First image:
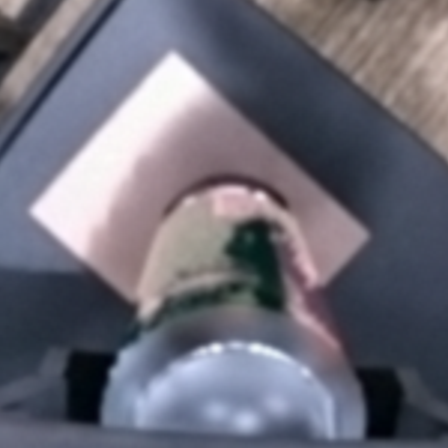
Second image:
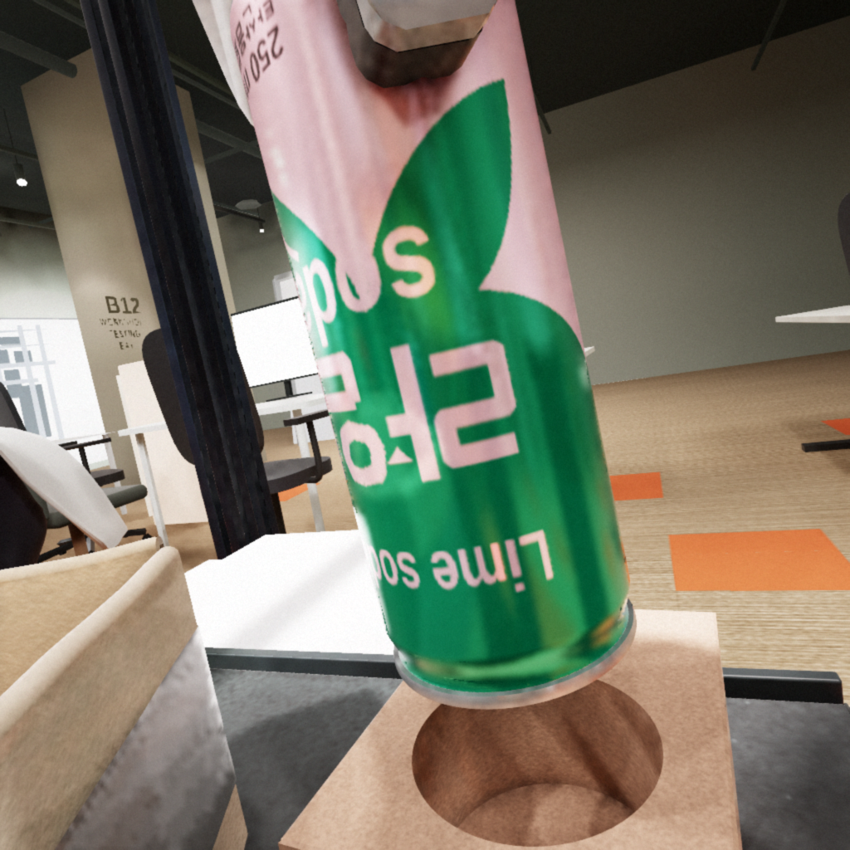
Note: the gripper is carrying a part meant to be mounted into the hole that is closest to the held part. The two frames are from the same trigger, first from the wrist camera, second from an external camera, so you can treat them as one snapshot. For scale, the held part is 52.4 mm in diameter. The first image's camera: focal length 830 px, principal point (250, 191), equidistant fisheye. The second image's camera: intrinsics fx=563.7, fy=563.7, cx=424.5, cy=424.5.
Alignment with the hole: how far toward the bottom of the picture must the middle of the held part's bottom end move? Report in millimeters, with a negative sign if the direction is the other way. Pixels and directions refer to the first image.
0
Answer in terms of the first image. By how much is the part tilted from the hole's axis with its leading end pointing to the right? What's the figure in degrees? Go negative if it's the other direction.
1
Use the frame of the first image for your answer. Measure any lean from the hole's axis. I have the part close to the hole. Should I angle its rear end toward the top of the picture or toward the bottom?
Top
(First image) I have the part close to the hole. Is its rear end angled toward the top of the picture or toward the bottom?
Bottom
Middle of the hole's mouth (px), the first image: (229, 245)
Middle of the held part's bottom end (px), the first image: (228, 260)
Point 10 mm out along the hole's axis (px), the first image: (229, 250)
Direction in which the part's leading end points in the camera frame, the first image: [-0.03, -0.18, 0.98]
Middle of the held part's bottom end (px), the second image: (511, 631)
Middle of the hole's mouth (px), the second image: (531, 740)
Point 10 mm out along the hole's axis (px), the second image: (525, 698)
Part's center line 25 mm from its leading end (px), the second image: (486, 523)
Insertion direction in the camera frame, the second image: [0.17, 0.98, 0.12]
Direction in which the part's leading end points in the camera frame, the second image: [0.23, 0.97, 0.12]
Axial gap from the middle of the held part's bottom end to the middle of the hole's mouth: 25 mm
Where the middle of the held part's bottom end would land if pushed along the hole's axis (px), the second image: (529, 739)
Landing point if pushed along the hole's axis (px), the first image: (227, 246)
